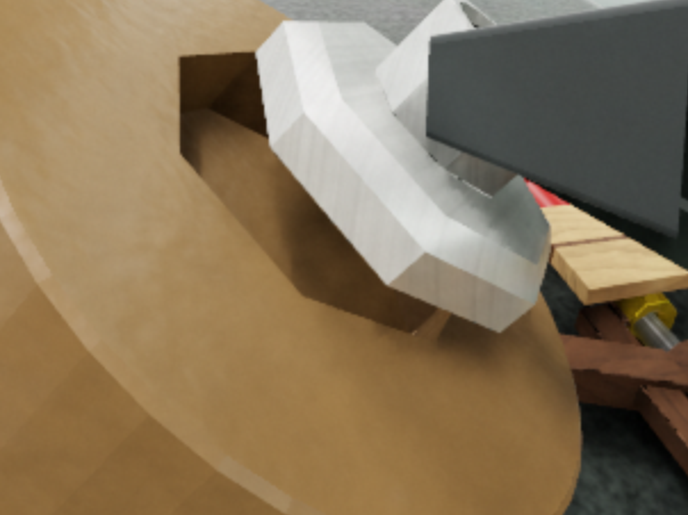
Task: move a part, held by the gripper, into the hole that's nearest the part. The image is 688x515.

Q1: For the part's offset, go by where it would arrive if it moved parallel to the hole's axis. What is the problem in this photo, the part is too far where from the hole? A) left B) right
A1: B

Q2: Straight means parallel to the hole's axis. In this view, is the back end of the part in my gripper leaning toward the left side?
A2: No

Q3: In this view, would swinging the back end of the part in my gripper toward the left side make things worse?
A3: No

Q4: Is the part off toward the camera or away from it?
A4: toward

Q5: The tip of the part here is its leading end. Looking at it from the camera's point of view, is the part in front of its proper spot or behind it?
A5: front
